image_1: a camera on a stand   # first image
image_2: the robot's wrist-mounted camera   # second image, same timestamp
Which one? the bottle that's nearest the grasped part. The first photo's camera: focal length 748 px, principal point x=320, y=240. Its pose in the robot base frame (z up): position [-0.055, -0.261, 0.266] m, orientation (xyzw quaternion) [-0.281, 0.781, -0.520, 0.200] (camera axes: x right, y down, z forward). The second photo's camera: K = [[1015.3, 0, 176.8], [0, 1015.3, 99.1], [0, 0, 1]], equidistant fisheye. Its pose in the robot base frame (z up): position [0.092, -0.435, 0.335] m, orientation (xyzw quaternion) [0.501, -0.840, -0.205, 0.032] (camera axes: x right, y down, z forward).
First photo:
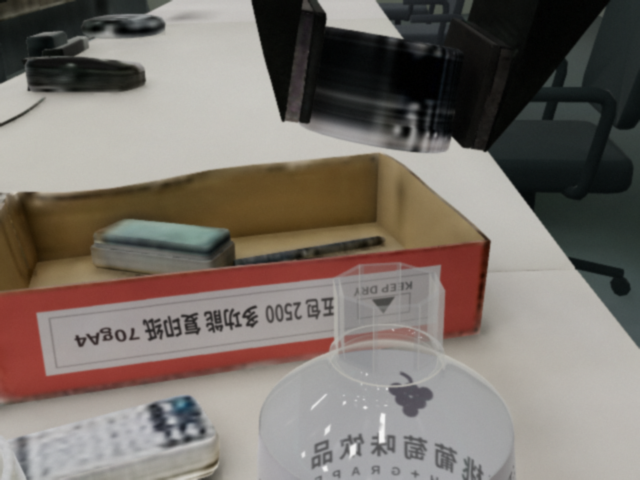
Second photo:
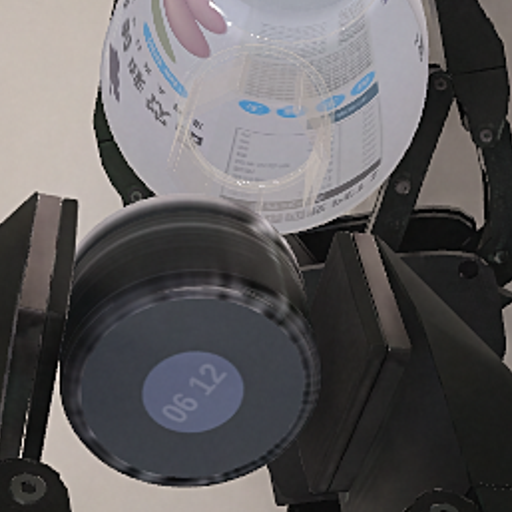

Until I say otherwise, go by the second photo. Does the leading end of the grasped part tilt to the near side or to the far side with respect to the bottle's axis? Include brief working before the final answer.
Leading end at x=181, y=302
20 mm back along its center line: x=193, y=392
If it were straight, that would be at x=155, y=399
The difference has a component of 12.1 px to the near side
At about 6.7 px/mm, that's 12.1 / 6.7 = 1.8 mm
Its tail end leans asin(1.8 / 20) = 5° that way, so its leading end points to the far side
Answer: Far side
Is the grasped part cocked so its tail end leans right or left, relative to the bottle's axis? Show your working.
Leading end at x=181, y=302
20 mm back along its center line: x=193, y=392
If it were straight, that would be at x=155, y=399
The difference has a component of 36.3 px right
At about 8.86 px/mm, that's 36.3 / 8.86 = 4.1 mm
Its tail end leans asin(4.1 / 20) = 12° that way, so its leading end points left
Answer: Right
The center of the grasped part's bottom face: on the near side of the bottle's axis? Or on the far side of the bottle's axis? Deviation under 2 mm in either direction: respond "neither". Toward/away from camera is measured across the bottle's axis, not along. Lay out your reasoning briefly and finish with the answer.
The second photo: leading end at x=181, y=302, bottle at x=247, y=165
The first photo: leading end at x=373, y=136, bottle at x=388, y=283
Let g be the gap along the axis, d the offset away from the second photo's camera, and s the offset to the right in the second photo
s ≈ -4.6 mm
In the second photo it looks 19.3 mm out along the axis: 0.44 g + 0.9 d + 0.03 s = 19.3
In the first photo it looks 30.5 mm out along the axis: 0.9 g - 0.42 d + 0.11 s = 30.5
Solving: g = 36.3 mm, d = 3.9 mm
Answer: Far side
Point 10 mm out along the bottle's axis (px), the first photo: x=388, y=243
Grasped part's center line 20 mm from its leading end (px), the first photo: x=391, y=38
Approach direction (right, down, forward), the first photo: [0.02, 0.93, 0.38]
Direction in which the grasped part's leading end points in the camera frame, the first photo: [-0.17, 0.95, 0.26]
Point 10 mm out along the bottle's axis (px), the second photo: x=241, y=194
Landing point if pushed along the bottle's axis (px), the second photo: x=214, y=178
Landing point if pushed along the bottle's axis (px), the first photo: x=372, y=292
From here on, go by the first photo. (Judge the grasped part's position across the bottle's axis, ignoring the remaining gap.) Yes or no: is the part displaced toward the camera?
Yes
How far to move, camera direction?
4.7 mm away from the camera.
